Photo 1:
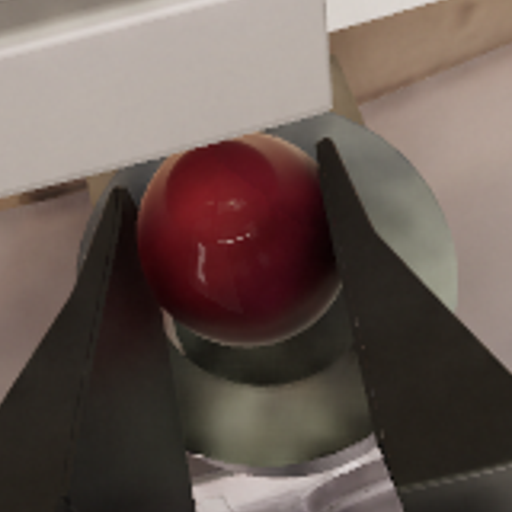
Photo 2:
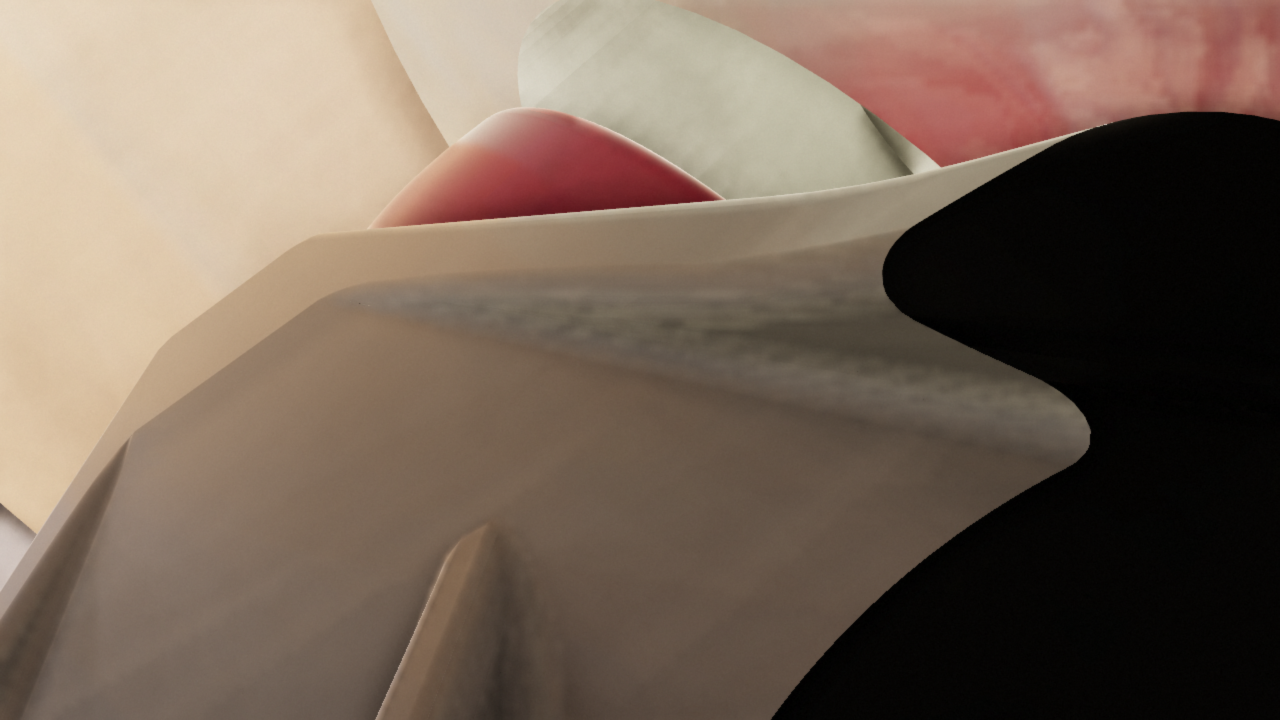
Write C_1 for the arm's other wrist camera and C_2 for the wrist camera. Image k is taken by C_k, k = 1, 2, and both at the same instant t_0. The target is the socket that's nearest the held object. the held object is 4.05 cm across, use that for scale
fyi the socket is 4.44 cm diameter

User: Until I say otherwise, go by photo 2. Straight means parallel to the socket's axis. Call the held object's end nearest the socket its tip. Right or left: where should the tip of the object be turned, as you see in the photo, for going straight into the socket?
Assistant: right
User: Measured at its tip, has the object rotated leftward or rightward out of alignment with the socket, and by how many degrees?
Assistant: Leftward, 2°
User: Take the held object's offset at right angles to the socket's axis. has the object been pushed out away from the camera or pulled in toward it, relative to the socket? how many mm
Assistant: pushed out away from the camera, 5.4 mm
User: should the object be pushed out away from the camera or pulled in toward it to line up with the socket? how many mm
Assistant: pulled in toward the camera, 5.4 mm
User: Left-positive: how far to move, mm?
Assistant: -2.2 mm
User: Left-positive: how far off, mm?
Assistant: 2.2 mm
